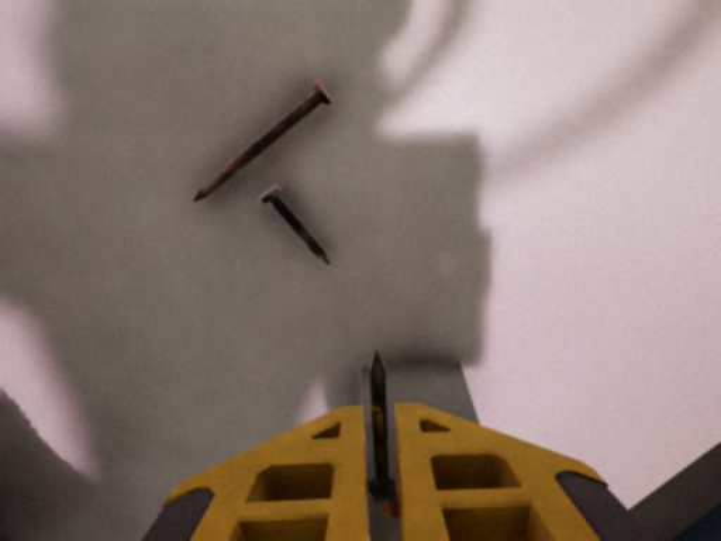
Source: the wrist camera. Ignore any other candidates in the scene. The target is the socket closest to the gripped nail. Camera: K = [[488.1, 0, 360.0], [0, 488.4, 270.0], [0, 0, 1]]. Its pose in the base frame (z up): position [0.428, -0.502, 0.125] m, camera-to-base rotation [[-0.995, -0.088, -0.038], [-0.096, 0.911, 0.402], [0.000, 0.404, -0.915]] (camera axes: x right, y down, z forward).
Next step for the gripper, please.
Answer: Tilt the gripped nail's tail end 2° away from the camera, pivoting on its leading end. Shift the gripped nail 2.7 mm right and 1.9 mm away from the camera. Then slide it straight in.
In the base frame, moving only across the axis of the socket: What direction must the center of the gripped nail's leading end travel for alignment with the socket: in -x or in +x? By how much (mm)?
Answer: 2.7 mm -x
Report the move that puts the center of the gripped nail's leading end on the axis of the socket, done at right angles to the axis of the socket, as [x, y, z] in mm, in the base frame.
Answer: [-2.7, -0.4, -1.9]
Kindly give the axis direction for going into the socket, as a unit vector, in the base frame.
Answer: [-0.17, 0.99, 0.00]
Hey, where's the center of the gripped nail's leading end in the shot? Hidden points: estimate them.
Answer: [382, 492]
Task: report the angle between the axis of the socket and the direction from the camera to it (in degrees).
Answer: 41
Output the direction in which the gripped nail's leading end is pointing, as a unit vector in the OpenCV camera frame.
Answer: [0.05, 0.90, 0.44]
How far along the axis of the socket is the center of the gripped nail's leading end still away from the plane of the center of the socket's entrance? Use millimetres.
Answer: 5.6 mm
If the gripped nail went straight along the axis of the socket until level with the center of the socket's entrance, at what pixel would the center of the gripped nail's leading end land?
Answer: [383, 512]
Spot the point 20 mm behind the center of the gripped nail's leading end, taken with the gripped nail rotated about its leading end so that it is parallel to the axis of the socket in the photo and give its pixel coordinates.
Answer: [376, 414]
